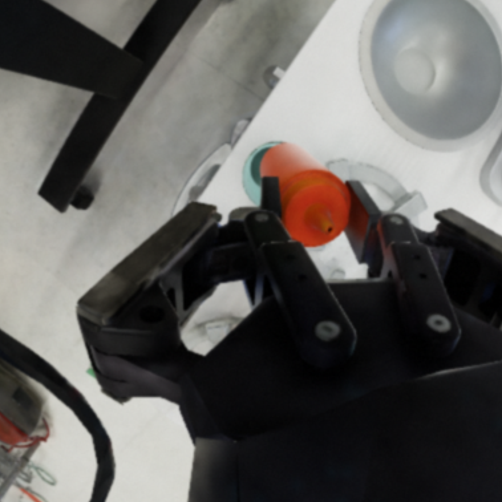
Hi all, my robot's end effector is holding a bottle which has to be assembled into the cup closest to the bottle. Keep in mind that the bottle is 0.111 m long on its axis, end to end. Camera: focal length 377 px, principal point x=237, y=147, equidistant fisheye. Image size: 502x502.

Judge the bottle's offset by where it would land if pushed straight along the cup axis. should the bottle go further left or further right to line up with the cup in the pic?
further left

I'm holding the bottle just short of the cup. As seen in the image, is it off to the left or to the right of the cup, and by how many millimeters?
To the right, 5.1 mm

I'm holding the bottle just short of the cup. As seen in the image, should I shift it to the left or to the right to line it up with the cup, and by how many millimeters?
To the left, 5.1 mm

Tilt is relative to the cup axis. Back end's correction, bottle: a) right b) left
b

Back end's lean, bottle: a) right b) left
a

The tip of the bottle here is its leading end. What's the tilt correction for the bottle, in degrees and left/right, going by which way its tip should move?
3° right

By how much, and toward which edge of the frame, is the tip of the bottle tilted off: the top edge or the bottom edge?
7° toward the top edge

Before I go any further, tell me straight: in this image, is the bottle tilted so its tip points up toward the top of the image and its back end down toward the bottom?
Yes

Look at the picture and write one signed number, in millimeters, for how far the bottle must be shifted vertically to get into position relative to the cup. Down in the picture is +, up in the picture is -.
+5.9 mm

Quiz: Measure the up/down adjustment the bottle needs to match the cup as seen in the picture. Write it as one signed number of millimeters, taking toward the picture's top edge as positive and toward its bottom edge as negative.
-5.9 mm
